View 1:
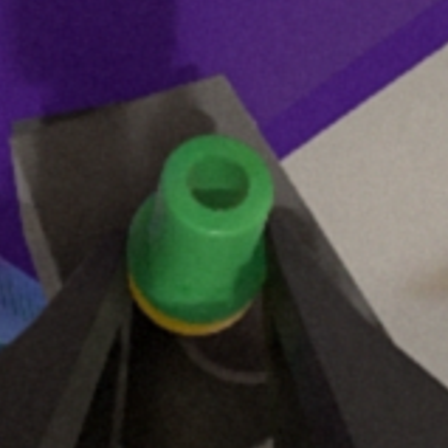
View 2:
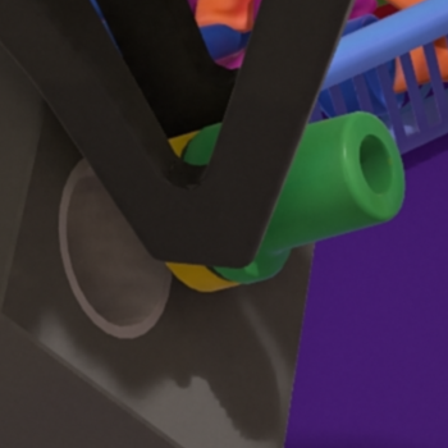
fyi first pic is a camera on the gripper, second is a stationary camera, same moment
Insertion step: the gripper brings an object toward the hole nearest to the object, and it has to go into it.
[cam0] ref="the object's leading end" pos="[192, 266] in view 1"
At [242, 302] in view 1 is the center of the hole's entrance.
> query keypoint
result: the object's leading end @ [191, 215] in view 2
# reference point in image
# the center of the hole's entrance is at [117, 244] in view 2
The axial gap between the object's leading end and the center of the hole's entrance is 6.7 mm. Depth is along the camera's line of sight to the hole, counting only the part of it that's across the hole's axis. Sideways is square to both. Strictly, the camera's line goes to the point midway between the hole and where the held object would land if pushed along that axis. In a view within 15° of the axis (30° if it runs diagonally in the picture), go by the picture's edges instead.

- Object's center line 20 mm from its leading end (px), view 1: [207, 217]
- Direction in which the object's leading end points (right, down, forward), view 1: [-0.09, 0.61, 0.78]
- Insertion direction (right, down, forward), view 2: [-0.81, 0.13, 0.58]
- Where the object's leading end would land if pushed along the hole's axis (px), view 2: [153, 222]
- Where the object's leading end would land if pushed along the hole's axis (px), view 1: [188, 283]

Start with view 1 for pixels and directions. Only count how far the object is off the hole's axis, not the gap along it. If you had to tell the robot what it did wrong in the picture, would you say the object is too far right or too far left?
I'd say it's too far left.

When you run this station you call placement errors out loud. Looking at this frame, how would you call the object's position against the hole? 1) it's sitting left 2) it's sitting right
1

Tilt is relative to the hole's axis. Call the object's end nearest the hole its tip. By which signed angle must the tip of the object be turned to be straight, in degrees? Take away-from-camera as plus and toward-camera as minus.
-4°

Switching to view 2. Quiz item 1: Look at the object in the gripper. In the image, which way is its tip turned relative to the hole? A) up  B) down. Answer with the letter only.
B

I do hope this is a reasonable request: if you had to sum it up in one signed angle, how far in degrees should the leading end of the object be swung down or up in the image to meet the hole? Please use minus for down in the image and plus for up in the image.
+4°
